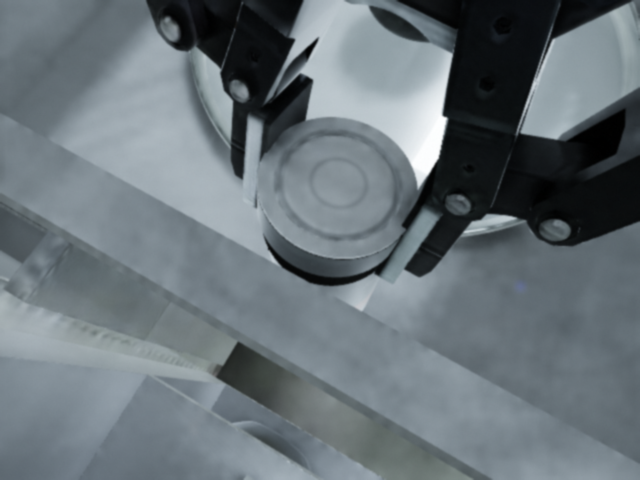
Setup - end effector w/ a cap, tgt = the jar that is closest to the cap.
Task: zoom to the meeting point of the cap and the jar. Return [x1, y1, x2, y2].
[240, 120, 470, 350]
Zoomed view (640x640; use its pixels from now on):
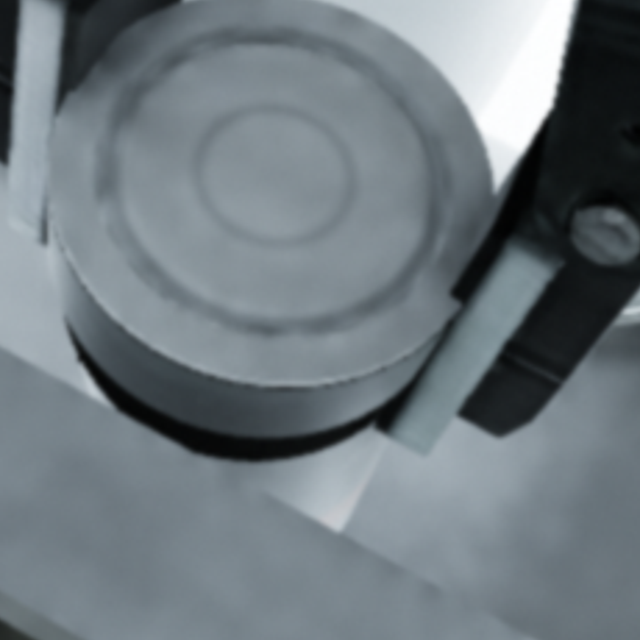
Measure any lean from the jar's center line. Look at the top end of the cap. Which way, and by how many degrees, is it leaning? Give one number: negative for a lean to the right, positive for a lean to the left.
-6°
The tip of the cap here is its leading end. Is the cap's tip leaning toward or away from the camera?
It's leaning toward the camera.
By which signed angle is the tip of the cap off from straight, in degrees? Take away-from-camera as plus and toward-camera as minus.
-7°
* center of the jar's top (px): (253, 271)
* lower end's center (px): (256, 242)
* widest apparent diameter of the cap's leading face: 412 px
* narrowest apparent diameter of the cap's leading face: 360 px
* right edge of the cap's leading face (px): (458, 265)
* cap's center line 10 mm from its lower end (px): (270, 189)
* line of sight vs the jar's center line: 21°
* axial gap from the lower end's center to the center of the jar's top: 8.5 mm
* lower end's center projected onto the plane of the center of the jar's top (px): (253, 273)
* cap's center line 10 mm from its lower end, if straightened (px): (258, 199)
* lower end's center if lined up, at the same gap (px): (255, 240)
